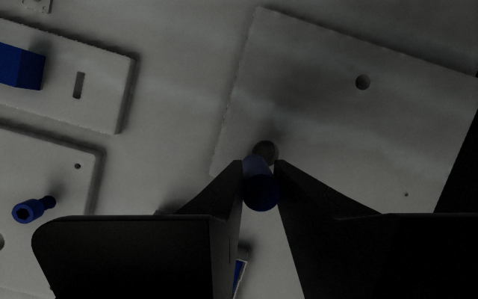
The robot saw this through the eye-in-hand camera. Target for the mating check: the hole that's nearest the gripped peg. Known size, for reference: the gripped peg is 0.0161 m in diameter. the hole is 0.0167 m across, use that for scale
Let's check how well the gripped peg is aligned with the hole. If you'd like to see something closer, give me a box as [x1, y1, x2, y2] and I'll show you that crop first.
[190, 120, 290, 220]
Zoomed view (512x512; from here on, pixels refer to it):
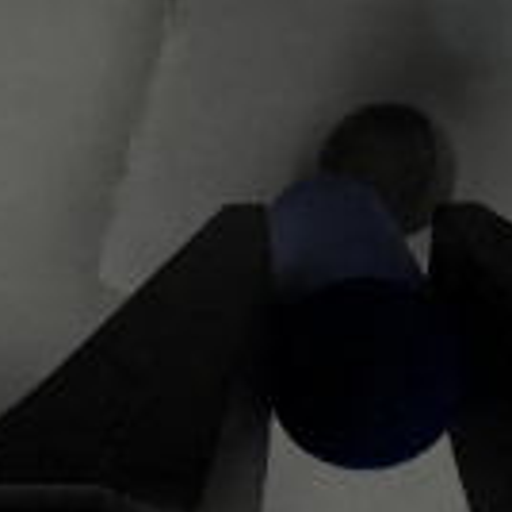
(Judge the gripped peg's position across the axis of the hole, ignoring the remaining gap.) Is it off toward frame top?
No
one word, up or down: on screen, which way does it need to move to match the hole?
up
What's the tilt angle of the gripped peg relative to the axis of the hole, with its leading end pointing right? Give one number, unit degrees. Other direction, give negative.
+1
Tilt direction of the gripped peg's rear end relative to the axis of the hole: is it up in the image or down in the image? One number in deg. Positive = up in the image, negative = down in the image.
0
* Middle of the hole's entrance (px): (388, 171)
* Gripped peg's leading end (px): (326, 239)
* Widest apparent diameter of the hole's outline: 138 px
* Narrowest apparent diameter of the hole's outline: 134 px
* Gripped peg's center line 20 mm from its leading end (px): (339, 282)
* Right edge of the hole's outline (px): (457, 171)
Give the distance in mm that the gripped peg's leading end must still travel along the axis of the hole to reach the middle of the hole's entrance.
Can't tell exactly from nearly end-on: probably 0 to 10 mm. A side view would help.
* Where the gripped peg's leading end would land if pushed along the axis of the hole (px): (324, 233)
